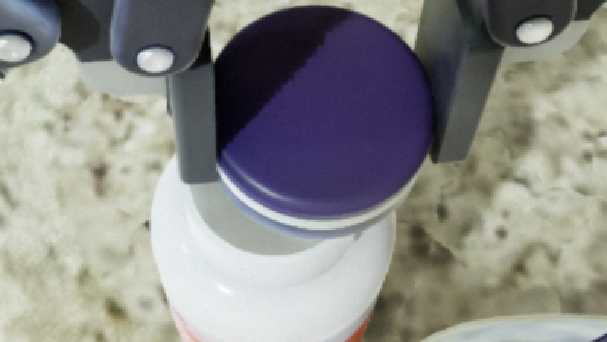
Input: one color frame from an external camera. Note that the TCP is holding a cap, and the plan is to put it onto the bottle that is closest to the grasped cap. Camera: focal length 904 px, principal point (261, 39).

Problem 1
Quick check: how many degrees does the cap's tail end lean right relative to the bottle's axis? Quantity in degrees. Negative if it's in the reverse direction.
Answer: 1

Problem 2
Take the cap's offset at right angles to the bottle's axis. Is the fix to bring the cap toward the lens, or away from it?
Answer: Toward the lens, 6.7 mm.

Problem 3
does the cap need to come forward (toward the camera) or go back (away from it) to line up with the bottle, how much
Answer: forward, 6.7 mm
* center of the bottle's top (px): (273, 173)
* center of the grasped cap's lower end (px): (314, 135)
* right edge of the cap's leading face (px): (423, 143)
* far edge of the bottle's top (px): (279, 91)
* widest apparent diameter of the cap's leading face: 218 px
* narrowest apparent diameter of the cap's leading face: 197 px
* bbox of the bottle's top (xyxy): [180, 91, 366, 264]
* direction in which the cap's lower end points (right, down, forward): [-0.02, 0.51, 0.86]
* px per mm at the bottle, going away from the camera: 5.1
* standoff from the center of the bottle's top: 3.3 mm
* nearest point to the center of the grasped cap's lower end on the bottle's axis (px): (273, 166)
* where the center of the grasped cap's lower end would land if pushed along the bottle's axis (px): (313, 142)
